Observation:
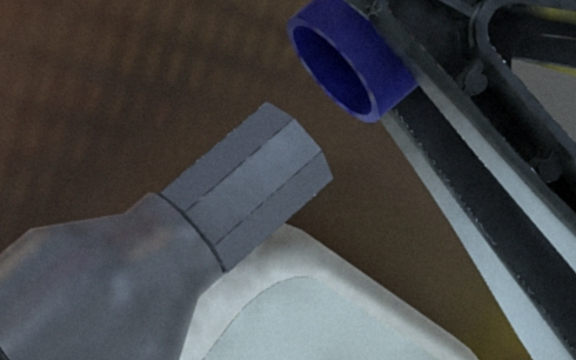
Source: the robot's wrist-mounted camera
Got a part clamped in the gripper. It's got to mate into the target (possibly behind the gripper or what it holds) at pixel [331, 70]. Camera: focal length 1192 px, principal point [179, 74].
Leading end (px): [294, 143]
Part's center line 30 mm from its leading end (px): [118, 298]
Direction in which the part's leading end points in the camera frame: [0.74, -0.61, 0.28]
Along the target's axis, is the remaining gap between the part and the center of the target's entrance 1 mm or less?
No
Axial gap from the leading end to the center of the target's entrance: 11.2 mm
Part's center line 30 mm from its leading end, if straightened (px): [114, 294]
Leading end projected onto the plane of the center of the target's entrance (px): [358, 90]
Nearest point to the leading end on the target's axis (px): [269, 122]
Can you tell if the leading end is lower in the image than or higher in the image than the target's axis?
Lower
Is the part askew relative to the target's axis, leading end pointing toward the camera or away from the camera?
Away
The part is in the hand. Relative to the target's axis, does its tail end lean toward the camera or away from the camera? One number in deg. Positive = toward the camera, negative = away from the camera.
+4
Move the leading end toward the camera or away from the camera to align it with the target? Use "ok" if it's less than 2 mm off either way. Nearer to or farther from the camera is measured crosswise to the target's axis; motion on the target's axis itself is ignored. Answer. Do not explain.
Away
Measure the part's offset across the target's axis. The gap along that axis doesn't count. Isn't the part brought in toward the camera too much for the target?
Yes
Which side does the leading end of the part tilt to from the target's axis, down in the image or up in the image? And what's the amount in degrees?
Up, 1°
